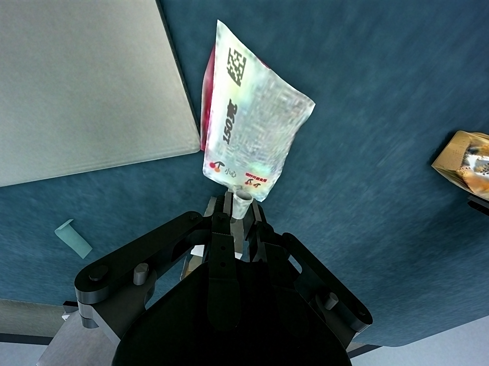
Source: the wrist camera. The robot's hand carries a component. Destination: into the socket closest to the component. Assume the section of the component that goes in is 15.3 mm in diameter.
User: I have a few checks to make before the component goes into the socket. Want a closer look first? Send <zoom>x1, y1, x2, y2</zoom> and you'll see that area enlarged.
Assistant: <zoom>180, 180, 280, 280</zoom>
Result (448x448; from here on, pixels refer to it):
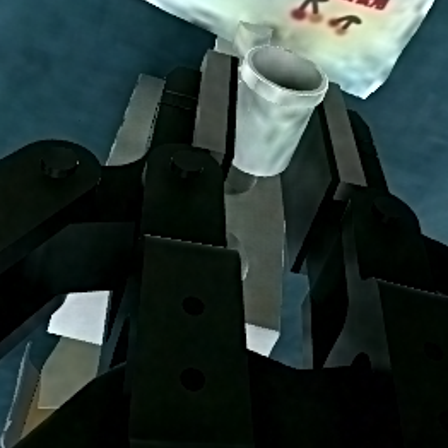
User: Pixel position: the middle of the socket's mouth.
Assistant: [209, 256]
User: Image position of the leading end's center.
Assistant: [253, 156]
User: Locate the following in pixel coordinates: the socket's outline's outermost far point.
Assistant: [221, 227]
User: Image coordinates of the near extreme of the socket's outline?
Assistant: [195, 288]
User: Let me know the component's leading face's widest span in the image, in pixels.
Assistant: 70
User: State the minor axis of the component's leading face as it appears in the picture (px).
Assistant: 42
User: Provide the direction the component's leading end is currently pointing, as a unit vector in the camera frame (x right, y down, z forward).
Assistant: [-0.32, 0.86, 0.40]
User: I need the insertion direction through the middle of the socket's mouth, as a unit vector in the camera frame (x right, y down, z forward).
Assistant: [-0.34, 0.81, 0.48]
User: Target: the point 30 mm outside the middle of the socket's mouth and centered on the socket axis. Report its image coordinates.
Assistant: [249, 163]
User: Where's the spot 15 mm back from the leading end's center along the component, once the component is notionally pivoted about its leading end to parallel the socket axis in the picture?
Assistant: [277, 101]
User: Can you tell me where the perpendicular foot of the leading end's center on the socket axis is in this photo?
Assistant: [252, 155]
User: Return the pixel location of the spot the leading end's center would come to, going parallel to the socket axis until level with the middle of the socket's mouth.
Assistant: [209, 256]
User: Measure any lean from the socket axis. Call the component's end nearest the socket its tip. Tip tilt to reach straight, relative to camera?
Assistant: 5° away from the camera.
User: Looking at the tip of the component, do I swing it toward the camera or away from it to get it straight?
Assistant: Away
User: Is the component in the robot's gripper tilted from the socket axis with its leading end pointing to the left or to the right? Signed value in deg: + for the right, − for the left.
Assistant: 2
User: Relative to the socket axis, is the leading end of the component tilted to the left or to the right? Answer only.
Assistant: Right
